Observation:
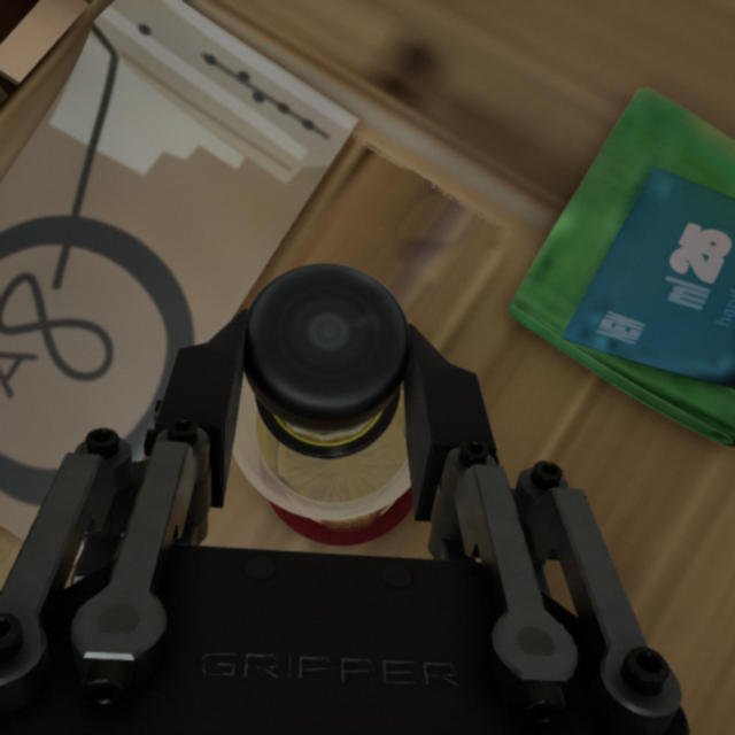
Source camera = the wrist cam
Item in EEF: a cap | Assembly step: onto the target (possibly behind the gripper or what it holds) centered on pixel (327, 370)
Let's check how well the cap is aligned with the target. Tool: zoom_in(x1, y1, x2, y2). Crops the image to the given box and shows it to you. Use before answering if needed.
zoom_in(170, 250, 460, 540)
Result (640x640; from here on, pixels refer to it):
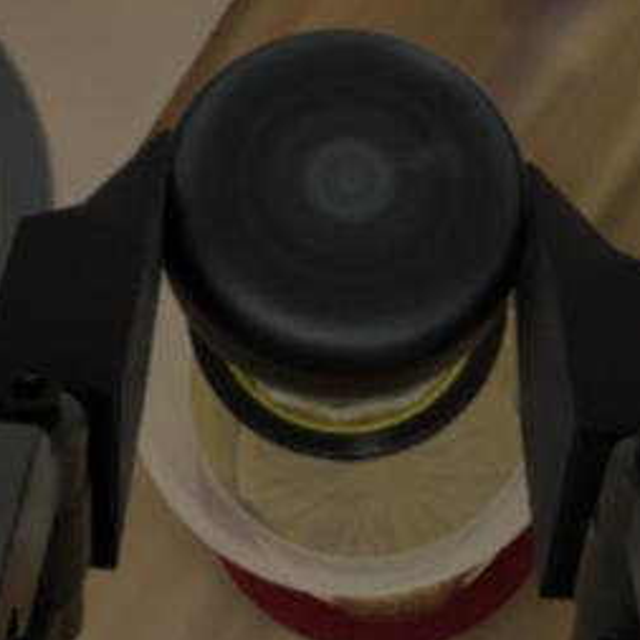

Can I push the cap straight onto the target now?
Not yet. Tilt the cap's rear end 6° to the left and 9° toward the bottom of the picture, pivoting on its bottom. Then guide it straight on.
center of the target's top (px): [346, 266]
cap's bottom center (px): [341, 229]
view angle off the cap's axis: 24°

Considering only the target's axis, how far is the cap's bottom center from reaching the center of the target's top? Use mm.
Can't tell exactly from nearly end-on: about 4 to 27 mm. A look from the side would help.
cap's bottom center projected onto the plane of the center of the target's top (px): [347, 263]
